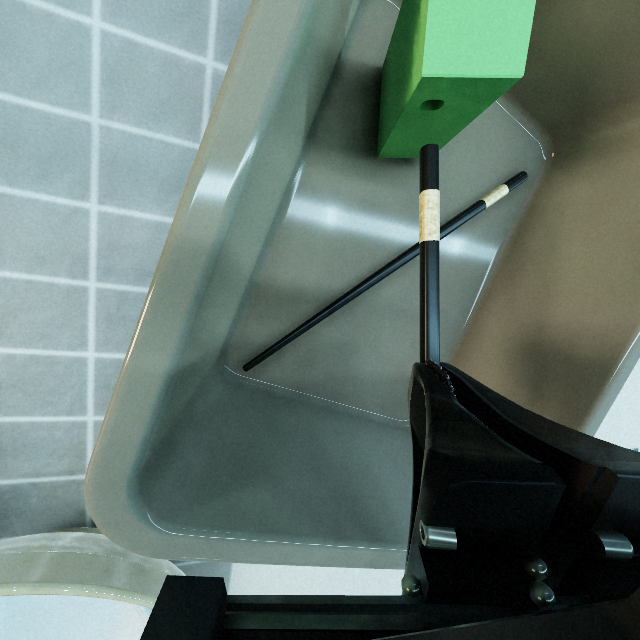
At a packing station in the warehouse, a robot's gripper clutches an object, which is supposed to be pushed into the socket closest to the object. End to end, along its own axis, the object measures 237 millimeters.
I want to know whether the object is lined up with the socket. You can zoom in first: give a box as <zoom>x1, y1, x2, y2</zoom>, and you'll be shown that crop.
<zoom>370, 70, 510, 210</zoom>
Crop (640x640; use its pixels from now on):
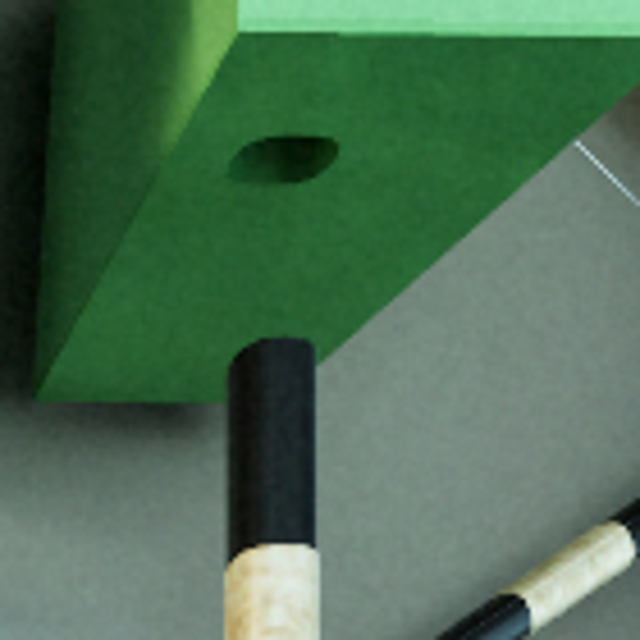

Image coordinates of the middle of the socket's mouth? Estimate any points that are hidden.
(281, 161)

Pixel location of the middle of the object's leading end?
(270, 355)

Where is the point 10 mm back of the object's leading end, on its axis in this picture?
(270, 465)

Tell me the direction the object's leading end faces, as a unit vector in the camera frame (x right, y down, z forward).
[0.00, -1.00, 0.00]

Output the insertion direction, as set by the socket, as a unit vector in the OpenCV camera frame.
[0.02, -0.97, -0.24]

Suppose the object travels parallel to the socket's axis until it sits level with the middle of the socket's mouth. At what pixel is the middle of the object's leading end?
(287, 186)

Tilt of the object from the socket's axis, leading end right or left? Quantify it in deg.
6° left

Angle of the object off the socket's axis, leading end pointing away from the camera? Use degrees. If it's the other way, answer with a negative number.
+13

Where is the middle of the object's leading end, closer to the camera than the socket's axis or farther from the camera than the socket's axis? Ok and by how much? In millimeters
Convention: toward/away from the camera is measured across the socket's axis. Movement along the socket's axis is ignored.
4.8 mm farther

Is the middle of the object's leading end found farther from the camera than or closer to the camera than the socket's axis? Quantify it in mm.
4.8 mm farther
